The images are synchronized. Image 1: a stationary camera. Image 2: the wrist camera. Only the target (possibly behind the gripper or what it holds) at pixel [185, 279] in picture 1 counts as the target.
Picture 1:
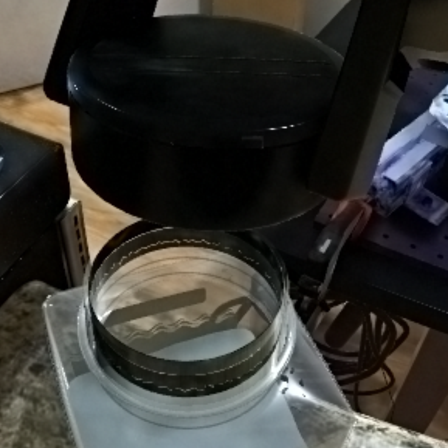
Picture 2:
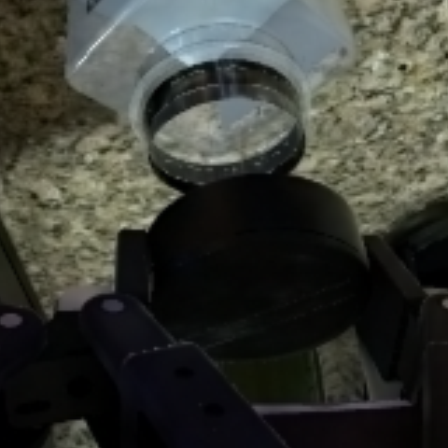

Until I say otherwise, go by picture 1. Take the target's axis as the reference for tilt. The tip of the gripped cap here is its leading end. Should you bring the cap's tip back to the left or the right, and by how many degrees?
The right, 2°
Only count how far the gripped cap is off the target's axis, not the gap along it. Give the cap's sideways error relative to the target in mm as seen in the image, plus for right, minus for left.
+5 mm
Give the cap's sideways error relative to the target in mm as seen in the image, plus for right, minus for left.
+5 mm
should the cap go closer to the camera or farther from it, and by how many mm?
closer to the camera, 5 mm
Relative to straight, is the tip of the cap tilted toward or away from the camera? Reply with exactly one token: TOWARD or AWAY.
TOWARD
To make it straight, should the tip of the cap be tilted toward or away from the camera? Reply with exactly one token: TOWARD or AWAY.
AWAY
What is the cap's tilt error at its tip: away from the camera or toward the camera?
The tip is off by 6° toward the camera.
